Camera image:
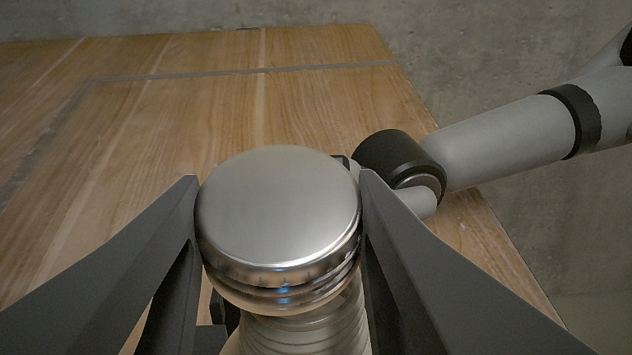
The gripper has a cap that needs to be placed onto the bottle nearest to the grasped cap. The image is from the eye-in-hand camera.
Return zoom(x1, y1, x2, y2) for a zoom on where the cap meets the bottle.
zoom(190, 75, 470, 355)
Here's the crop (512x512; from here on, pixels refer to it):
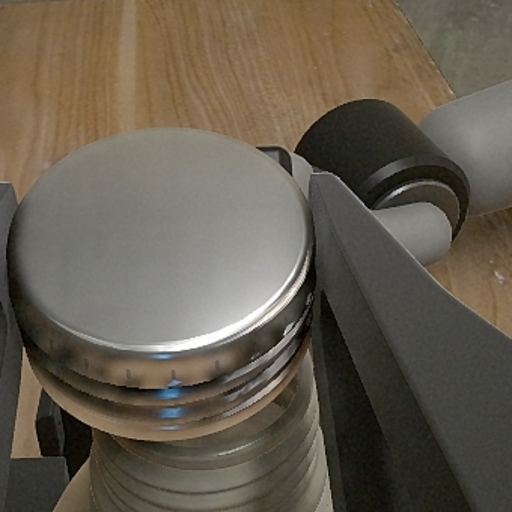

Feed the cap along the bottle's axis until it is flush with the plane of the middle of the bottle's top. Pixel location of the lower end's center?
[176, 392]

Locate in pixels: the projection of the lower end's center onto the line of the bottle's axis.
[197, 284]

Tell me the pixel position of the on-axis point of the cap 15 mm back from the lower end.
[162, 235]

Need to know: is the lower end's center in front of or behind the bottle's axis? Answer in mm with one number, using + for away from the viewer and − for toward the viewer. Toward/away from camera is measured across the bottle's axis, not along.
-4.6

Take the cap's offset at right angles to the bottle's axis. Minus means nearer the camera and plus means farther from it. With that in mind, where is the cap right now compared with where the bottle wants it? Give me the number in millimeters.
-4.6 mm

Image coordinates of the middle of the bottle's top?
[202, 366]

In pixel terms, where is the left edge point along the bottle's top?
[90, 376]

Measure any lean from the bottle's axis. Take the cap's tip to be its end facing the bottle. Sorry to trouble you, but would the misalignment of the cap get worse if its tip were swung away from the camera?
Yes

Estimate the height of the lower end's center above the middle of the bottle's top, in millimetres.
16.2 mm

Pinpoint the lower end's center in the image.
[169, 309]

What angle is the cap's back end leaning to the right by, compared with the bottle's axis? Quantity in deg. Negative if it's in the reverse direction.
0

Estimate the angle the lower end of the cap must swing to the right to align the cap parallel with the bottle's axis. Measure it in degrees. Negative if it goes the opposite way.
0

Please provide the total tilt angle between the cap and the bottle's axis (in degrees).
11°
